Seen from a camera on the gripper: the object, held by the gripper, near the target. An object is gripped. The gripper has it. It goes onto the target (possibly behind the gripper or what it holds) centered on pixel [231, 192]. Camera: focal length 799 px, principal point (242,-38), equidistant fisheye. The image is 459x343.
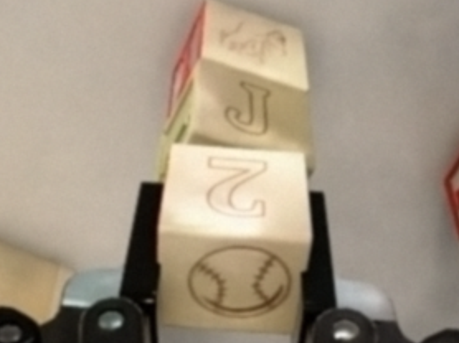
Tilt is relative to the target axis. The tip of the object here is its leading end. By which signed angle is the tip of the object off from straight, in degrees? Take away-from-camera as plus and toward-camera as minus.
+6°
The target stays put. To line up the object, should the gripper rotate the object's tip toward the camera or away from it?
Rotate the tip 6° toward the camera.
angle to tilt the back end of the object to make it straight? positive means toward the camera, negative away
-6°
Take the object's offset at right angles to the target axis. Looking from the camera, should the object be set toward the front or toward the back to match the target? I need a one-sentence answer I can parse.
It should be set toward the back.
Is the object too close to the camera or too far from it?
Too close
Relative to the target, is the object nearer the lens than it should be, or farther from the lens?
Nearer
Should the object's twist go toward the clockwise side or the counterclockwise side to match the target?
clockwise
